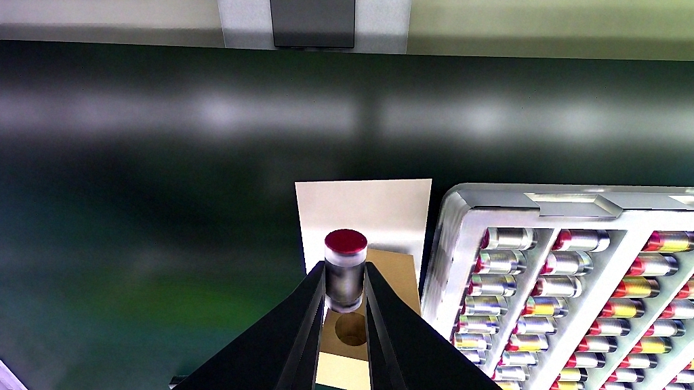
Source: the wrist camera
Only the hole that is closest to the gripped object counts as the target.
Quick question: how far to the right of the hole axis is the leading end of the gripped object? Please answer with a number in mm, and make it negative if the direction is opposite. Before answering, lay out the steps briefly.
Leading end at (343, 298), hole at (353, 328)
Gap along the axis ≈ 21.2 mm
Pushed straight in, it lands at (340, 327)
Its miss has a component of 12.6 px to the left
Scale that way ≈ 1.9 px/mm
Offset = 12.6 / 1.9 = 6.6 mm
So: -6.6
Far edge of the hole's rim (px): (354, 312)
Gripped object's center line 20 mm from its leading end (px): (344, 265)
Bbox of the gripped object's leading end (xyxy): [323, 284, 362, 314]
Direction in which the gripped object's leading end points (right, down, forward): [-0.05, 0.92, 0.39]
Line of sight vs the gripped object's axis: 44 degrees
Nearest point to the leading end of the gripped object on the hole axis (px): (356, 299)
